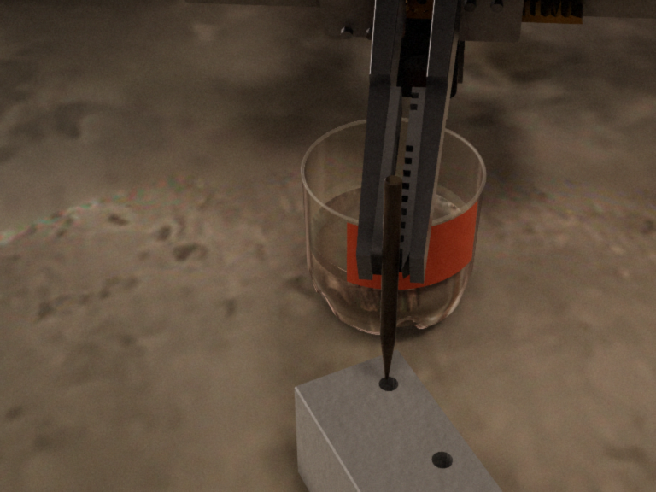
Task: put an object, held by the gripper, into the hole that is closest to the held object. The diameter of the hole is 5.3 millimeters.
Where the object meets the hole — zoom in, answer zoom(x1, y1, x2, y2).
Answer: zoom(310, 270, 460, 420)
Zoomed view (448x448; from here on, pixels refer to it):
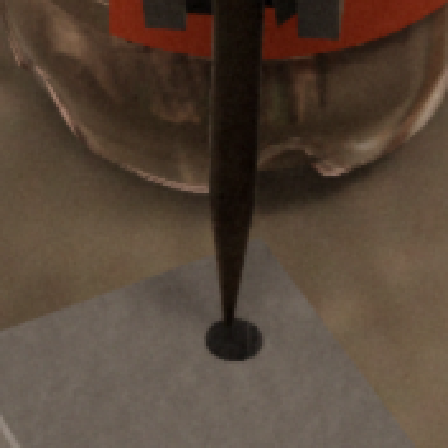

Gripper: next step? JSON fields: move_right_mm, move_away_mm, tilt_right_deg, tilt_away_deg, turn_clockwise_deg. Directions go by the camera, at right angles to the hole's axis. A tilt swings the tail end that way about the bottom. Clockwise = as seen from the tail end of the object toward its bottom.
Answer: {"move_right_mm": 0.6, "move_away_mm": -1.6, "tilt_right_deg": 0, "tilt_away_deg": -4, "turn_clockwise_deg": 0}
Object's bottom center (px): (228, 324)
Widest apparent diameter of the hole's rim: 58 px
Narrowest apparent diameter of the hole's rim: 43 px
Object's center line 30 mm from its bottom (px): (236, 71)
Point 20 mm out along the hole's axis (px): (240, 186)
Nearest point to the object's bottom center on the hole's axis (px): (234, 337)
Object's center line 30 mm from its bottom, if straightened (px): (237, 87)
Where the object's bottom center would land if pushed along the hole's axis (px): (228, 326)
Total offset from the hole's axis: 1.7 mm
